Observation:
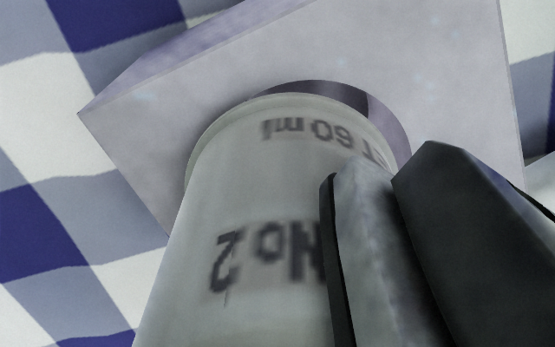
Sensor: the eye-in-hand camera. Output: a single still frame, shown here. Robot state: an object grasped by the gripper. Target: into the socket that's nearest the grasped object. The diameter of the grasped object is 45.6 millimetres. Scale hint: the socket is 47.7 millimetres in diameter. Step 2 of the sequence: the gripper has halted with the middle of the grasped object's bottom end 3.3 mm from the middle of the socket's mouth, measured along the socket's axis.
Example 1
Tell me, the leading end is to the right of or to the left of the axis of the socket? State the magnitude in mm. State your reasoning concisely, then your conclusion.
Leading end at (291, 193), socket at (307, 183)
Gap along the axis ≈ 3.3 mm
Pushed straight in, it lands at (290, 185)
Its miss has a component of 17.7 px left
Scale that way ≈ 4.42 px/mm
Offset = 17.7 / 4.42 = 4.0 mm
Final answer: Left, 4.0 mm
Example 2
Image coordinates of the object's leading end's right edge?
(397, 176)
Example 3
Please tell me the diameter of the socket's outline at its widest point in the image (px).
213 px
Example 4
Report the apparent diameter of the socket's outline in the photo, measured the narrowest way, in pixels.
182 px
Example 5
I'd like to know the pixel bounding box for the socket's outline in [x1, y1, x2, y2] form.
[201, 80, 412, 263]
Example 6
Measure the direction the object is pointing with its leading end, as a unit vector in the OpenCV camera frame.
[0.02, -0.50, 0.87]
